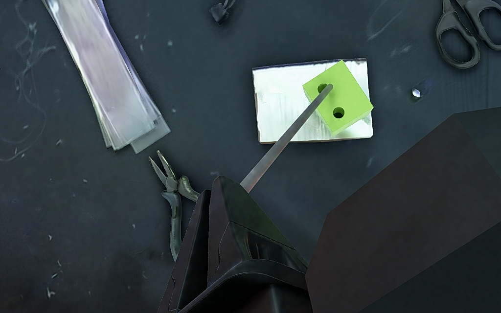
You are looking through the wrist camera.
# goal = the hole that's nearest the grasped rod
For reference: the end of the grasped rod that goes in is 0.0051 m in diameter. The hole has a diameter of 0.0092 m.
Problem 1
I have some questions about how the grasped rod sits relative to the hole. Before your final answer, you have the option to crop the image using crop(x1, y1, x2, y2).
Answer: crop(270, 30, 370, 130)
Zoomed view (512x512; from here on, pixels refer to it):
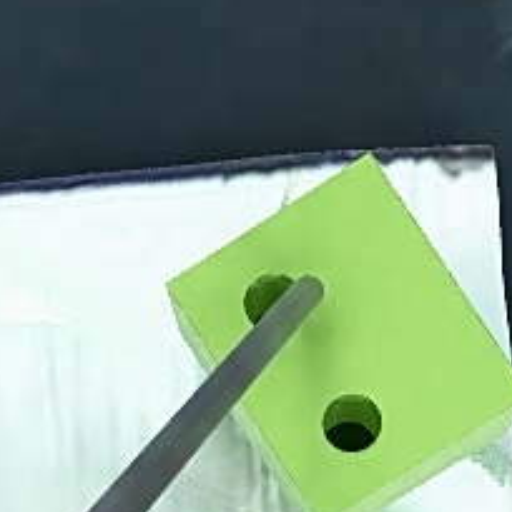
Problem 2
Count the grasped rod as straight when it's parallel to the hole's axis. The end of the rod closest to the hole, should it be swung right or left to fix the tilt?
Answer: It should be swung left.
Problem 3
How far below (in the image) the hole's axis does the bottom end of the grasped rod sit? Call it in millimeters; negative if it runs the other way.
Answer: -1.1
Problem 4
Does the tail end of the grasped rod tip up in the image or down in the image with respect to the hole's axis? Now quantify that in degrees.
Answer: Down, 22°
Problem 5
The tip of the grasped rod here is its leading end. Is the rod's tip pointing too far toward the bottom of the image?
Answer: No
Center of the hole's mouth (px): (273, 302)
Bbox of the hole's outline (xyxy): [243, 273, 303, 332]
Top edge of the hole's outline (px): (273, 273)
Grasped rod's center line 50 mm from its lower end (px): (245, 365)
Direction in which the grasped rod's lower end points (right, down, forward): [0.32, -0.33, 0.89]
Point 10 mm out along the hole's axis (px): (273, 290)
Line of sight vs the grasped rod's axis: 15°
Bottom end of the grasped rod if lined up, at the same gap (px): (273, 299)
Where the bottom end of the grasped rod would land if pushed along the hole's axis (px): (308, 295)
